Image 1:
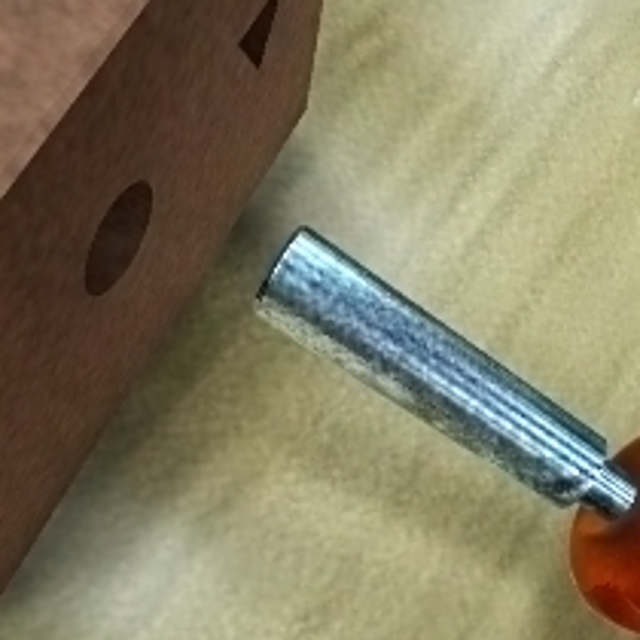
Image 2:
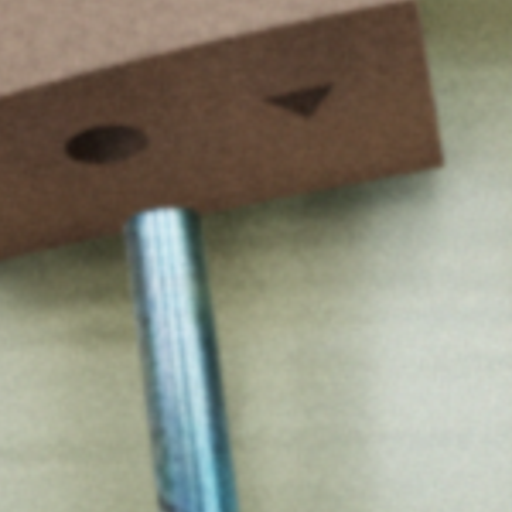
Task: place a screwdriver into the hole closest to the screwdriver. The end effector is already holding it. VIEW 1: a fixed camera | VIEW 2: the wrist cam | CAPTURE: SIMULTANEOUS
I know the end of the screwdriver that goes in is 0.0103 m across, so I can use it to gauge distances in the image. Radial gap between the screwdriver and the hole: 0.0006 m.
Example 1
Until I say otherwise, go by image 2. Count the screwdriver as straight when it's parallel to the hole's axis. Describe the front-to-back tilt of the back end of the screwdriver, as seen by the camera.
Leaning away from the camera
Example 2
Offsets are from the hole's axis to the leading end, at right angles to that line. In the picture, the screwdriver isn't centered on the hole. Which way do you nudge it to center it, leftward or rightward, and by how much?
Leftward, 6.3 mm
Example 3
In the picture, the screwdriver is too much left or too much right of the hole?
Too much right
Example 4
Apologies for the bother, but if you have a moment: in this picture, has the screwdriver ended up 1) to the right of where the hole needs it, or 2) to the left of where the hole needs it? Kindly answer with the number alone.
1
